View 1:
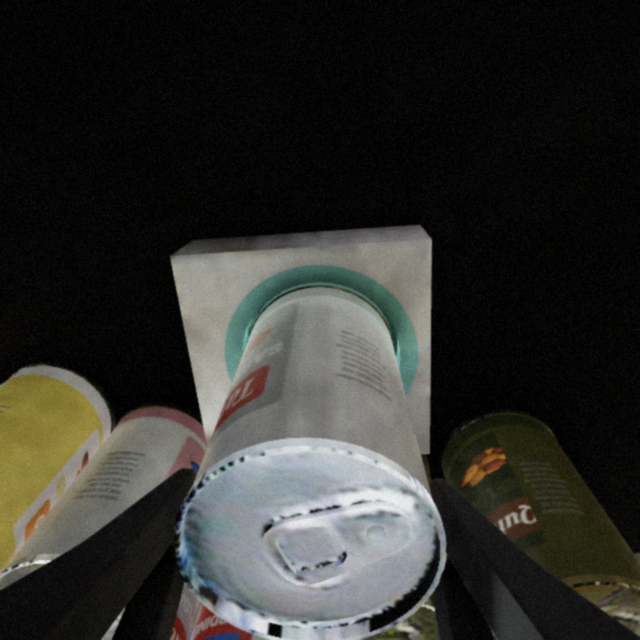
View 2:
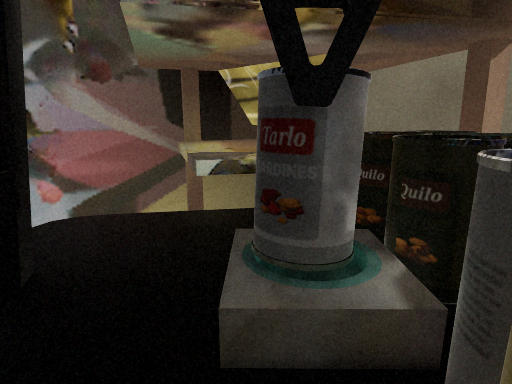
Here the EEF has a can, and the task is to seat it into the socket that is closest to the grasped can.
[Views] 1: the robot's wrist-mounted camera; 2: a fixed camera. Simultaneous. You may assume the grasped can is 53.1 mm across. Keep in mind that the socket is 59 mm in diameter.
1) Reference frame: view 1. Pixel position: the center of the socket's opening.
[320, 358]

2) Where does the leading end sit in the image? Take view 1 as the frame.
[320, 351]

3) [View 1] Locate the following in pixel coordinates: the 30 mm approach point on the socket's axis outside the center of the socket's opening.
[315, 401]

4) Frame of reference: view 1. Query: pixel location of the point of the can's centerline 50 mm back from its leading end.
[315, 436]

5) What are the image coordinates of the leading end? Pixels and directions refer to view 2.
[301, 249]

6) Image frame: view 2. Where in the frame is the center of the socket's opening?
[309, 253]

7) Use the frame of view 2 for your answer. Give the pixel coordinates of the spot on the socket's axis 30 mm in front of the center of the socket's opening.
[311, 199]

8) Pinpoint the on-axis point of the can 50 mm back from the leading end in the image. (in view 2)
[307, 155]

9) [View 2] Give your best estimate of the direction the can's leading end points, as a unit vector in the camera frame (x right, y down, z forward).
[-0.03, 0.98, 0.20]

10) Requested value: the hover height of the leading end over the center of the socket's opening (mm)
2 mm

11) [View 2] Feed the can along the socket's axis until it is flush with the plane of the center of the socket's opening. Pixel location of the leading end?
[301, 253]

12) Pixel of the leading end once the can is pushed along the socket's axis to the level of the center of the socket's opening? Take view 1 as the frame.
[320, 348]

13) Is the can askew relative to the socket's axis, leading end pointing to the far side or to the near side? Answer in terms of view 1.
Near side

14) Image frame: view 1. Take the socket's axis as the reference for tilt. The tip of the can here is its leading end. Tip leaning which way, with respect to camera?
Toward the camera.

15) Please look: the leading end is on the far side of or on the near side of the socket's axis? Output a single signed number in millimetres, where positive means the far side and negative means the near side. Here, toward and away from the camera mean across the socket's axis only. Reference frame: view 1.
-4

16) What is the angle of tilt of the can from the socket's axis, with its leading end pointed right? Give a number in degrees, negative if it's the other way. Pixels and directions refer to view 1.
-1.6
